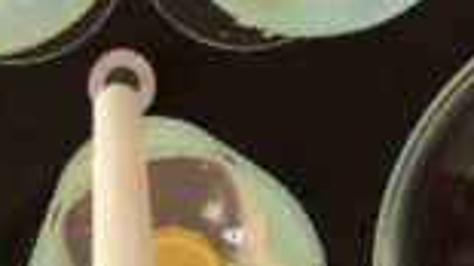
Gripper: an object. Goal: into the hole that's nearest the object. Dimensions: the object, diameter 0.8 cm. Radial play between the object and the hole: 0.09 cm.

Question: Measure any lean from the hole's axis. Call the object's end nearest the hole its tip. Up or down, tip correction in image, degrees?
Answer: Down 14°
